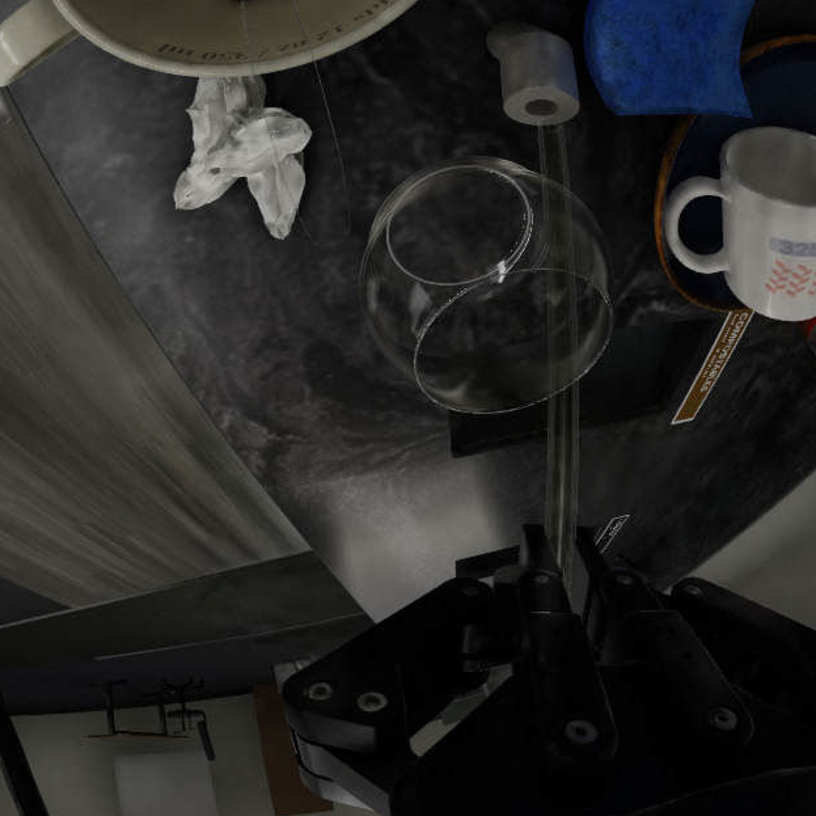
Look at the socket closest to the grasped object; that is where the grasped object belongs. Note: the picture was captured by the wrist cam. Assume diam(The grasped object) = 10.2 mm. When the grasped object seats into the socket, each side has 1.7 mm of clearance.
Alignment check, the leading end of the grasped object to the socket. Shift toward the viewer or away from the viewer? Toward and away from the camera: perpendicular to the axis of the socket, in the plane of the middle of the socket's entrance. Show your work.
Leading end at [550, 124], socket at [541, 107]
Gap along the axis ≈ 7.3 mm
Pushed straight in, it lands at [548, 110]
Its miss has a component of 2.7 px away from the viewer
Scale that way ≈ 1.22 px/mm
Offset = 2.7 / 1.22 = 2.2 mm
Answer: toward
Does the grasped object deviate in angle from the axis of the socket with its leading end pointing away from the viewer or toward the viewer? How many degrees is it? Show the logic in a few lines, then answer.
If it were straight, the grasped object would be seen about 59° from end-on
It's seen about 47° from end-on
Its rear end leans 59 - 47 = 12° toward the viewer, so its leading end points away from the viewer
Answer: away, 12 deg
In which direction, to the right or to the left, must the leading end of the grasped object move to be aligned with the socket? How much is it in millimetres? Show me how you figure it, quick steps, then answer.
Leading end at [550, 124], socket at [541, 107]
Gap along the axis ≈ 7.3 mm
Pushed straight in, it lands at [548, 110]
Its miss has a component of 7.0 px to the right
Scale that way ≈ 2.49 px/mm
Offset = 7.0 / 2.49 = 2.8 mm
Answer: left, 2.8 mm
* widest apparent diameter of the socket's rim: 34 px
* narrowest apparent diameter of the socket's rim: 17 px
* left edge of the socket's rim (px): [524, 108]
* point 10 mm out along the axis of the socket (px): [543, 127]
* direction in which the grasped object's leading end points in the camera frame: [0.03, -1.00, -0.02]
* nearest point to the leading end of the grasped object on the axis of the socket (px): [542, 122]
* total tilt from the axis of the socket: 12 deg
